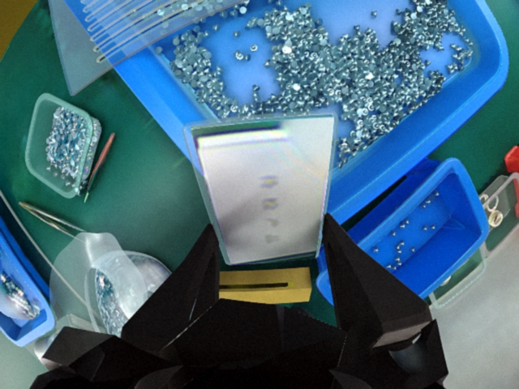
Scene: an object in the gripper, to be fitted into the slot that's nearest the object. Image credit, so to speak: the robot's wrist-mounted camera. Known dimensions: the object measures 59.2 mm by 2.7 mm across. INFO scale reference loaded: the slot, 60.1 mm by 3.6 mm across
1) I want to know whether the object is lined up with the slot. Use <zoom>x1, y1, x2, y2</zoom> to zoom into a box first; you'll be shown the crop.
<zoom>30, 69, 350, 389</zoom>
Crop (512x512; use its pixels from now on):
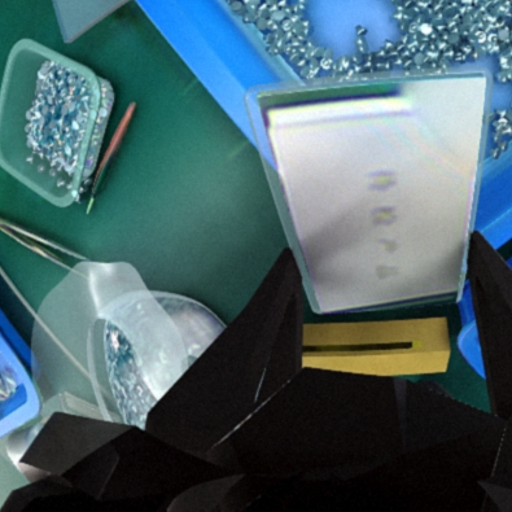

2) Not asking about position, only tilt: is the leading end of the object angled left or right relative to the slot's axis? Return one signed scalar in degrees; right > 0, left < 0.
-0.5

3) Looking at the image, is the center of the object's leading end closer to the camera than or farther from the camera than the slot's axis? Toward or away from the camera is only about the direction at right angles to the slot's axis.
Closer

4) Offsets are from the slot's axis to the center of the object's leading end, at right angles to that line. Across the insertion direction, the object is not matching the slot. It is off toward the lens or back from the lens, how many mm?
Toward the lens, 6 mm.

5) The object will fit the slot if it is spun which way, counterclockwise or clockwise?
clockwise

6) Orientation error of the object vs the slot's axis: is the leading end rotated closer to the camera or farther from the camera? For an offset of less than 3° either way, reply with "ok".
ok

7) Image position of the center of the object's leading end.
(387, 308)

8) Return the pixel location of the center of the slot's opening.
(351, 347)

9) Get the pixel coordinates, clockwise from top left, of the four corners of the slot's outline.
(293, 345), (412, 341), (412, 348), (292, 352)

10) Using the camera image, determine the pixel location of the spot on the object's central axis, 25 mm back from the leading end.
(384, 272)

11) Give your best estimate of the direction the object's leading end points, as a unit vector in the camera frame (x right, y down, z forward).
[0.08, 0.70, 0.71]

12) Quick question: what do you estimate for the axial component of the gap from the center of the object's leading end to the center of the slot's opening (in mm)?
46

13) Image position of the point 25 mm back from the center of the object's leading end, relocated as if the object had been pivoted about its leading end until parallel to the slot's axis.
(383, 273)

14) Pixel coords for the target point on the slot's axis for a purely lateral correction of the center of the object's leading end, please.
(339, 303)

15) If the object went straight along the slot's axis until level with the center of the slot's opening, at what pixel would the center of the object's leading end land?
(391, 352)
